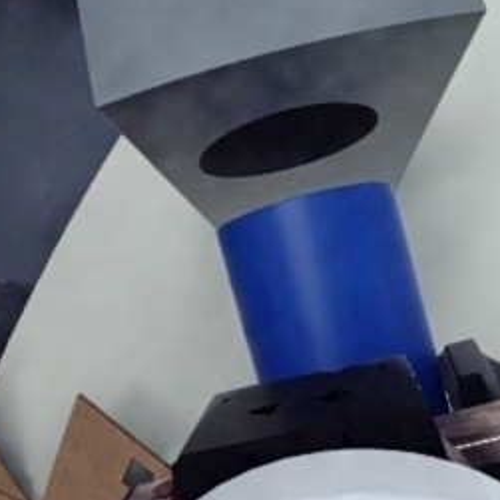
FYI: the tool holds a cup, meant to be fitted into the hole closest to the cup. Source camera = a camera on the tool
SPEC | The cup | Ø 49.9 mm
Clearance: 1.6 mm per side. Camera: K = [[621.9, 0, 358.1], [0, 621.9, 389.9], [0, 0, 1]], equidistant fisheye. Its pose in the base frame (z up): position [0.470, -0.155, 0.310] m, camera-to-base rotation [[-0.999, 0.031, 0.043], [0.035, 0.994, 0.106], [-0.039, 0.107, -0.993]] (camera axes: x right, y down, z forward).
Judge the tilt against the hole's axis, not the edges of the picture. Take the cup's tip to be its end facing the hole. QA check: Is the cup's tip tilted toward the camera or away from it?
The tip is tilted 5° toward the camera.
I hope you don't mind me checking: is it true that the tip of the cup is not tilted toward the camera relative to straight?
No
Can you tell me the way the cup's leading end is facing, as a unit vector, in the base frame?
[0.22, -0.97, 0.09]
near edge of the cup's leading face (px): x=300, y=195
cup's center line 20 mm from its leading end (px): x=323, y=277
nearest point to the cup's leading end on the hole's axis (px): x=308, y=210
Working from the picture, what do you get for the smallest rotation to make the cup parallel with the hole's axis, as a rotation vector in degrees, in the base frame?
[5, 1, 1]
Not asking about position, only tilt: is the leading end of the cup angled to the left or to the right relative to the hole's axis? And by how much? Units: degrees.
1° right
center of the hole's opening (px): x=289, y=143
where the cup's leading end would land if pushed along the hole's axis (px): x=285, y=139
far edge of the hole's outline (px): x=295, y=167
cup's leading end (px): x=304, y=207
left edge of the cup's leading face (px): x=217, y=232
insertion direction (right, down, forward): [-0.27, -0.96, -0.09]
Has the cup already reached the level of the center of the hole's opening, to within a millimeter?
no
